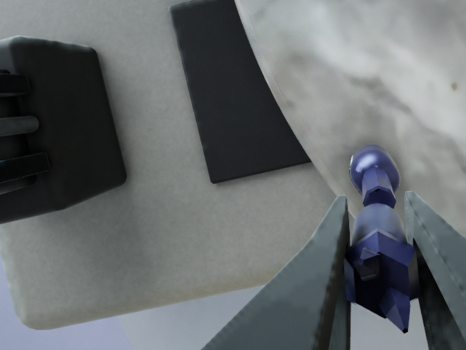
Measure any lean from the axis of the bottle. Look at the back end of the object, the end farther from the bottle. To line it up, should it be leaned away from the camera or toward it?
Away
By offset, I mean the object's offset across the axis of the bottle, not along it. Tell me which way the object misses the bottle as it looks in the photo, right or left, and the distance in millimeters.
Left, 2.0 millimeters
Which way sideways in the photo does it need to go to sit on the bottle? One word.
right
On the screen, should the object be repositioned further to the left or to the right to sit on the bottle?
It should be repositioned further to the right.
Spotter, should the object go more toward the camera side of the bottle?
Yes
